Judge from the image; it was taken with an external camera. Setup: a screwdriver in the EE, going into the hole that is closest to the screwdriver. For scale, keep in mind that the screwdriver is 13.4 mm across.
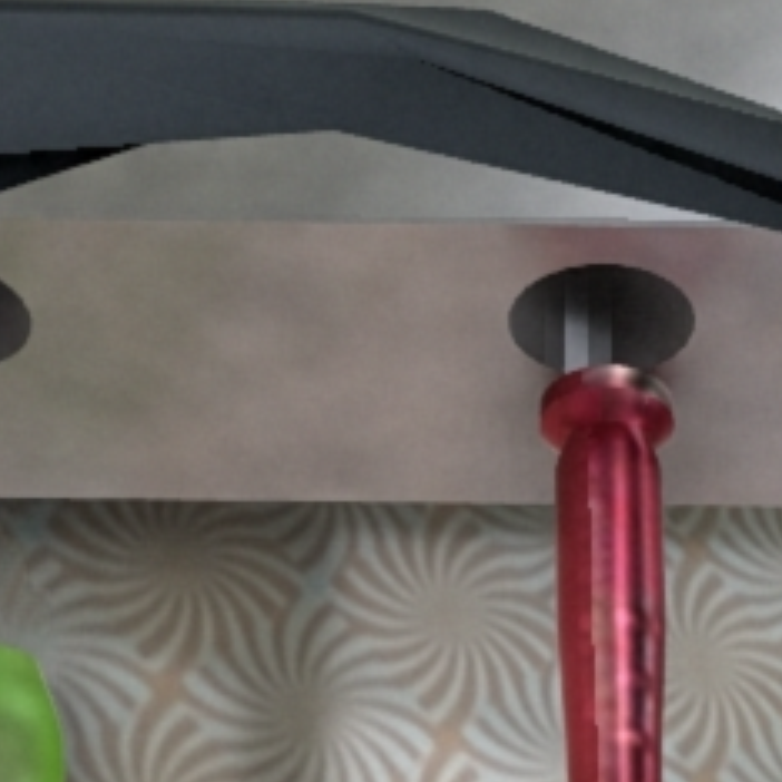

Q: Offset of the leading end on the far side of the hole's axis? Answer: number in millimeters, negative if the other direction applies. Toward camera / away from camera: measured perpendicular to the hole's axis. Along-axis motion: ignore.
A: +11.4

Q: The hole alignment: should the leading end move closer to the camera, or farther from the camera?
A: Closer

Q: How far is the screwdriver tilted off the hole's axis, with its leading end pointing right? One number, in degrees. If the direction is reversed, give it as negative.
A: -1

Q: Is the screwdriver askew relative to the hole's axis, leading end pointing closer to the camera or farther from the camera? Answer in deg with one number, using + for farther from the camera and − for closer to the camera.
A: +1
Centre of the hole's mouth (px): (601, 322)
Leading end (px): (606, 397)
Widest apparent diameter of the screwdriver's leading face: 134 px
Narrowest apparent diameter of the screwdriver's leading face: 80 px
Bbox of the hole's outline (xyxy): [508, 264, 695, 377]
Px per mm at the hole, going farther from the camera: 6.2
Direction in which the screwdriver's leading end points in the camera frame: [-0.01, -0.88, 0.48]
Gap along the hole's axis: 0.8 mm
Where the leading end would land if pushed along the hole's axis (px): (606, 390)
